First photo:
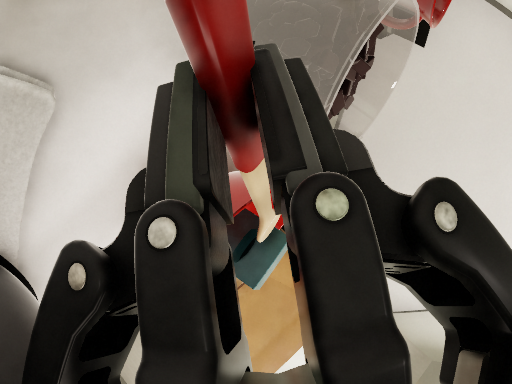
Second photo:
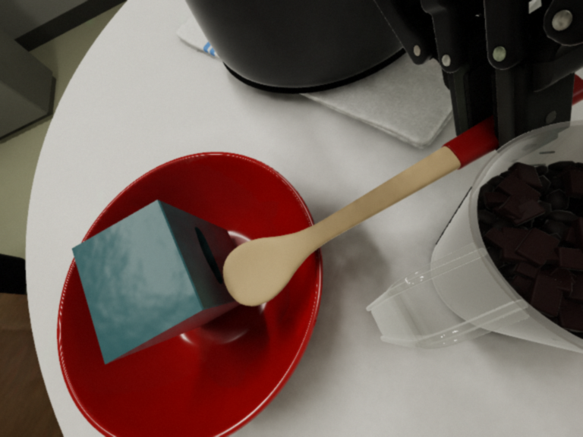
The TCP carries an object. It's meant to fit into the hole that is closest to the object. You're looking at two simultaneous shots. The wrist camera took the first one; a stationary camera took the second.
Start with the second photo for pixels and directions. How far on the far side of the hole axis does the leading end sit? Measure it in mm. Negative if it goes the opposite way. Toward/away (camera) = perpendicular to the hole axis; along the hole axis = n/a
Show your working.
The second photo: leading end at (227, 287), hole at (208, 254)
The first photo: leading end at (270, 229), hole at (245, 245)
Let g be the gap along the axis, d the offset away from the second photo's camera, and s the offset downward in the second photo
s ≈ 19.1 mm
In the second photo it looks 0.1 mm out along the axis: 0.94 g + 0.35 d - 0.02 s = 0.1
In the first photo it looks -4.2 mm out along the axis: 0.24 g + 0.88 d + 0.42 s = -4.2
Solving: g = 6.3 mm, d = -15.6 mm
Answer: -15.6
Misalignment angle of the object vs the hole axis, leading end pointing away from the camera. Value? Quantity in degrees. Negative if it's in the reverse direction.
1
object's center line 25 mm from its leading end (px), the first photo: (268, 222)
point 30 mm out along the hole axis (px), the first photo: (238, 238)
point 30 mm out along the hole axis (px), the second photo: (257, 227)
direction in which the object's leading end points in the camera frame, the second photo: [-0.86, 0.51, 0.03]
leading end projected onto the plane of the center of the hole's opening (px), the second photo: (216, 294)
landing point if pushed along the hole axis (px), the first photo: (270, 231)
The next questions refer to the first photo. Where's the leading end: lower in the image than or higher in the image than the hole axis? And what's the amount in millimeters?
11.6 mm higher
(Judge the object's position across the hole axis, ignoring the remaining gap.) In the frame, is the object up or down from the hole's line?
It's up from the line in the frame.
